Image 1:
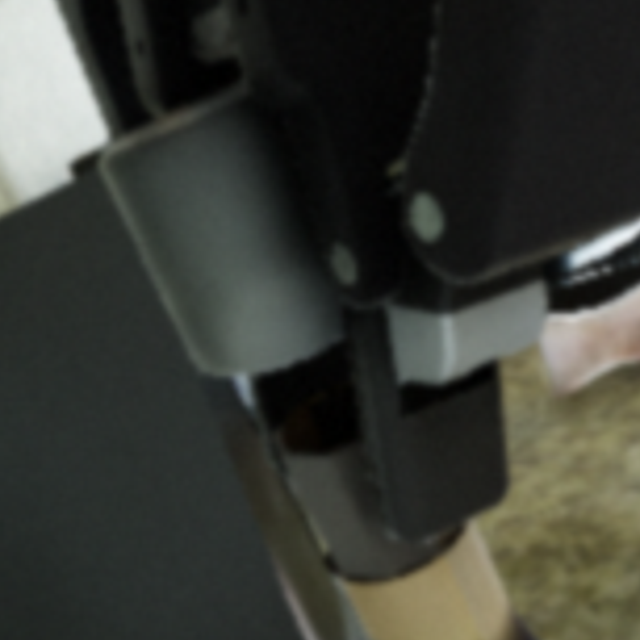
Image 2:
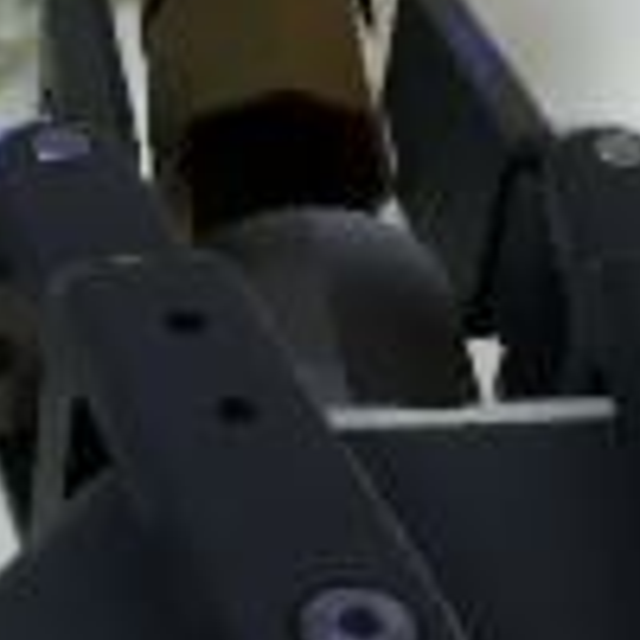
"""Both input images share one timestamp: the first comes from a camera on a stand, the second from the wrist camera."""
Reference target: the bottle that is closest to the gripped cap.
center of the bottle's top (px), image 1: (340, 414)
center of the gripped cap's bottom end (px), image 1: (289, 328)
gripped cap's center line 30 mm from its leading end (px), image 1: (208, 129)
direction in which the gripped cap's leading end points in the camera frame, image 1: [0.37, 0.78, 0.51]
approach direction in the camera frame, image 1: [0.42, 0.78, 0.47]
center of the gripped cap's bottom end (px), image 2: (288, 321)
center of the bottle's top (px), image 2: (276, 186)
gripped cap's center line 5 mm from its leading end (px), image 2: (295, 360)
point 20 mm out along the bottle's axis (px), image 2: (292, 332)
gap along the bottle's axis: 17.0 mm
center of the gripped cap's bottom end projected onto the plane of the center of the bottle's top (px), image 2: (274, 198)
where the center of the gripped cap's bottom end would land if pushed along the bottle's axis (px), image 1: (332, 420)

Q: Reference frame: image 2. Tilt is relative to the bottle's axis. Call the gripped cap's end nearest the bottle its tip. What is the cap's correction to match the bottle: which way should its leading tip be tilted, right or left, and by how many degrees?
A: Right, 4 degrees

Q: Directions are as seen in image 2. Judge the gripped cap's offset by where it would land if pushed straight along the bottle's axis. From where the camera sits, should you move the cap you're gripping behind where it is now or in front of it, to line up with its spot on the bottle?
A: In front

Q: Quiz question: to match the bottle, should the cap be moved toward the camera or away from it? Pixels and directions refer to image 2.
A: Toward it
